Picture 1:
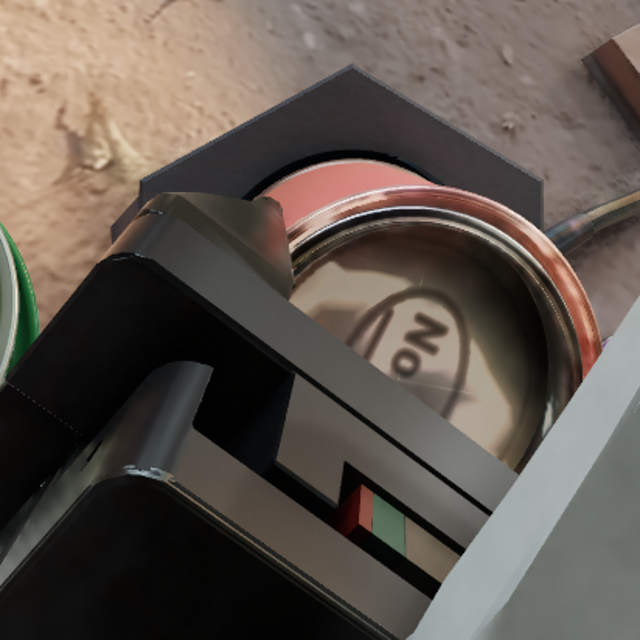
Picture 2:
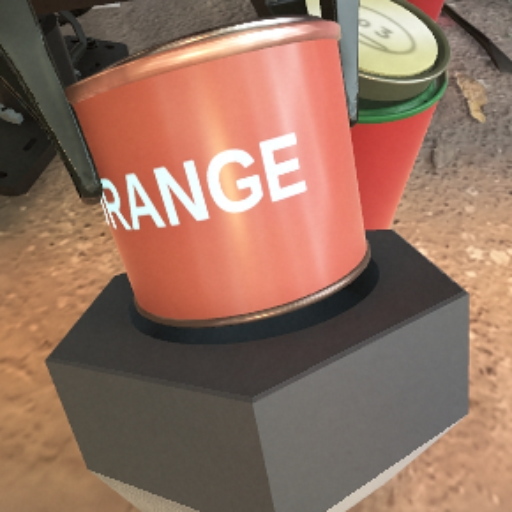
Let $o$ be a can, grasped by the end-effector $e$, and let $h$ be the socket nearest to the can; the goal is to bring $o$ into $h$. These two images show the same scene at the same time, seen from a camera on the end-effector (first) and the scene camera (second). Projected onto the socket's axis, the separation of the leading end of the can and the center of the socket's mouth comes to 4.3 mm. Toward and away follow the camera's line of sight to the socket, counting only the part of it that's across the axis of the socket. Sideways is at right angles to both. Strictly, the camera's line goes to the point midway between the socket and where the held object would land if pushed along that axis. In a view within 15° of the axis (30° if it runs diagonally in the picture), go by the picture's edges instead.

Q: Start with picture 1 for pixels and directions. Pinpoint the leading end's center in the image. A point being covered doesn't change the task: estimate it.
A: (349, 304)

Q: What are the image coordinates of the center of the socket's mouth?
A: (348, 301)

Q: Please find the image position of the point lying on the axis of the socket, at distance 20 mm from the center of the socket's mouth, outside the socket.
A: (358, 321)

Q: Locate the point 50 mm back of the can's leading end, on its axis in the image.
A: (387, 374)

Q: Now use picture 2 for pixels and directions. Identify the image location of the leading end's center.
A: (250, 269)

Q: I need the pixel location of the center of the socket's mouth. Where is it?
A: (251, 281)

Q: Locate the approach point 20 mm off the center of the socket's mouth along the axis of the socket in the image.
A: (240, 225)

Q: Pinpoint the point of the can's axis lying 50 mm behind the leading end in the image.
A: (213, 116)

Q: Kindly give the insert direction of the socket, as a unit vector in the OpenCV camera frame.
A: [0.17, 0.92, 0.36]

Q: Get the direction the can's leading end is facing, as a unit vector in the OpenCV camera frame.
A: [0.22, 0.90, 0.38]

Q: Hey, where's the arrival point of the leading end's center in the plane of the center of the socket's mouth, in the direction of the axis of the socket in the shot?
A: (252, 281)

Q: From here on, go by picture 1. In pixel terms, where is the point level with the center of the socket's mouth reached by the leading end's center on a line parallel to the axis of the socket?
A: (347, 300)

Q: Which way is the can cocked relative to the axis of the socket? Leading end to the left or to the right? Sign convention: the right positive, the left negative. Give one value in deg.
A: -1

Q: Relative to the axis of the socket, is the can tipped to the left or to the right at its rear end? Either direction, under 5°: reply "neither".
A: neither

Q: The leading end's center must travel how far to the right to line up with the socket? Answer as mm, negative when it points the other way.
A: 0.2

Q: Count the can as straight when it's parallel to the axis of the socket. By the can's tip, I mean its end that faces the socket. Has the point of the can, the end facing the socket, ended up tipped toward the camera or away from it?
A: Toward the camera
